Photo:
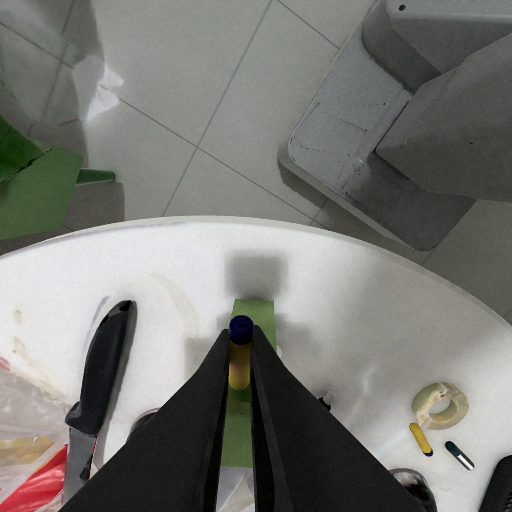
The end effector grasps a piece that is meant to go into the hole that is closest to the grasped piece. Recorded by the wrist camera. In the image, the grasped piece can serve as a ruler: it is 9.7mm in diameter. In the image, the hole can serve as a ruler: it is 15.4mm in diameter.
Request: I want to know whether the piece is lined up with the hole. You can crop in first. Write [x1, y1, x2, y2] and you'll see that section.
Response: [190, 290, 310, 410]
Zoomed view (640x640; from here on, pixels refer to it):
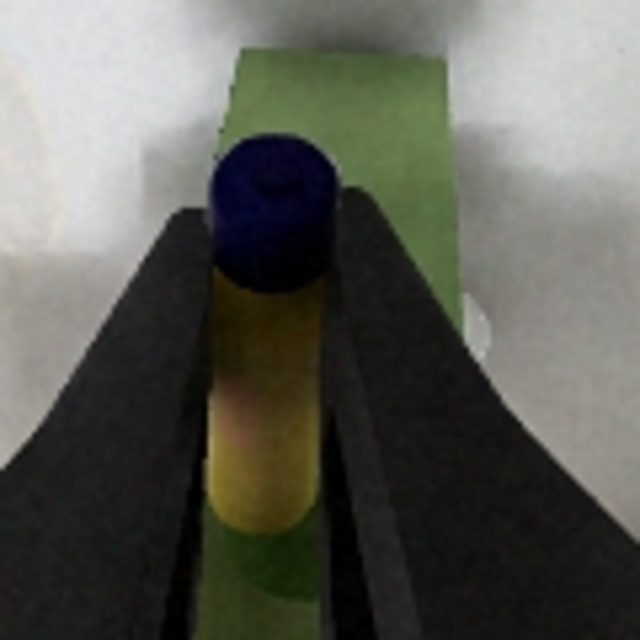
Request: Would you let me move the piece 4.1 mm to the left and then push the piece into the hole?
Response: No. That move goes the wrong way. Swing the piece's rear end 18° away from the viewer, pivoting on its leading end. Shift the piece 4.1 mm to the right. Then slide it straight in.
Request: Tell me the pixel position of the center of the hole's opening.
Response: (307, 528)
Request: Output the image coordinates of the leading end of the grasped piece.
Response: (262, 484)
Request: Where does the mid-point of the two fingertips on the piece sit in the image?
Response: (269, 260)
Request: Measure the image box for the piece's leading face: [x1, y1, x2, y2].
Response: [206, 432, 317, 539]
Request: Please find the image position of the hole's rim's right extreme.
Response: (395, 529)
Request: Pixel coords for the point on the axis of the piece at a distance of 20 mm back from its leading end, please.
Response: (268, 350)
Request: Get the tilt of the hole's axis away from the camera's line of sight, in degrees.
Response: 46
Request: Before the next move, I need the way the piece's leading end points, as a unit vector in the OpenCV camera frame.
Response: [-0.06, 0.81, 0.58]
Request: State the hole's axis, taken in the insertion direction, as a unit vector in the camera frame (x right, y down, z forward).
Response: [-0.03, 0.95, 0.30]
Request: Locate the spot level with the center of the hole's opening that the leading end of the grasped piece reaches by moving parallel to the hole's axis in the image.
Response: (261, 521)
